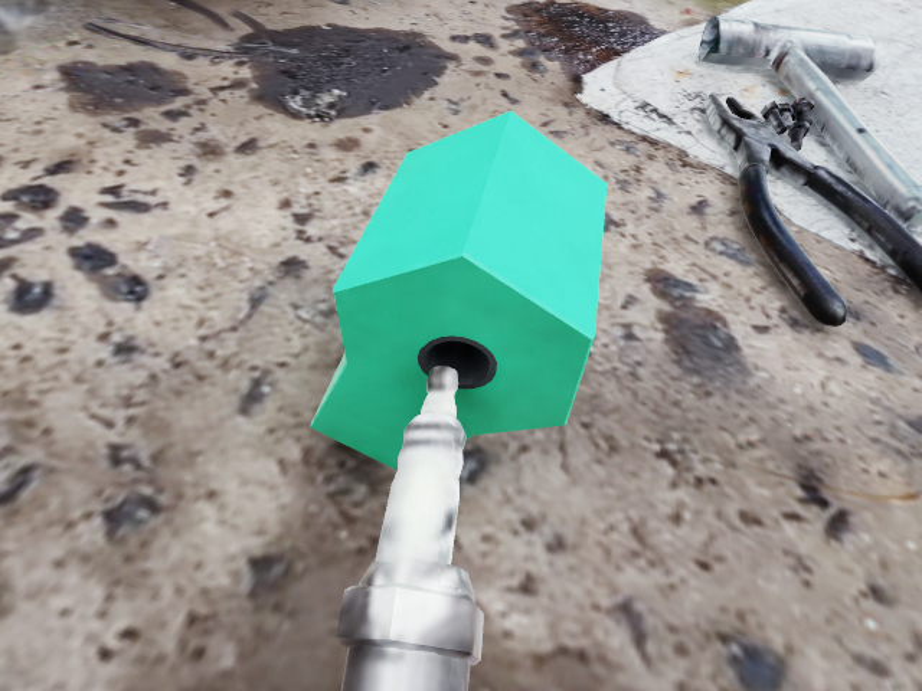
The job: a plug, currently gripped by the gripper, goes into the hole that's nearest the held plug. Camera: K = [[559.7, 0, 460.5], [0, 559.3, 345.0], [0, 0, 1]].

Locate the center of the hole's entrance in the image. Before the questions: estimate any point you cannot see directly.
(456, 363)
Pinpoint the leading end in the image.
(443, 373)
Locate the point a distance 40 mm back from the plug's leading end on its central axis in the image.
(407, 604)
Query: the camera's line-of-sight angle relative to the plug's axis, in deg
59.8°
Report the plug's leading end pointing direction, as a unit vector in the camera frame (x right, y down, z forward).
[0.12, -0.83, 0.55]
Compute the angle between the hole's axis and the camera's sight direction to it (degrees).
51.3°
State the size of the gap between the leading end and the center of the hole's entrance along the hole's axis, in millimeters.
2.7 mm
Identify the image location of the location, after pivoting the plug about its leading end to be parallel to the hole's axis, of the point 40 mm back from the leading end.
(377, 590)
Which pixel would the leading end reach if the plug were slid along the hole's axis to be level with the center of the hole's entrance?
(447, 362)
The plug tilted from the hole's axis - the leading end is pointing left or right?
left
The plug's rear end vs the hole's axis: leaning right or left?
right
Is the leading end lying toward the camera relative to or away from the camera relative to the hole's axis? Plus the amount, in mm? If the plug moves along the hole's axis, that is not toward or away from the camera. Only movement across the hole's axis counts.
away, 0.4 mm
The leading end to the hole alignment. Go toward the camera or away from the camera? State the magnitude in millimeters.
toward, 0.4 mm
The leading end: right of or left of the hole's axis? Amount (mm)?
left, 1.9 mm
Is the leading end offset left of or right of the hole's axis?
left
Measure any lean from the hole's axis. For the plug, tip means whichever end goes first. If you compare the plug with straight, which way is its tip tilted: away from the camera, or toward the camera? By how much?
Toward the camera, 6.9 degrees
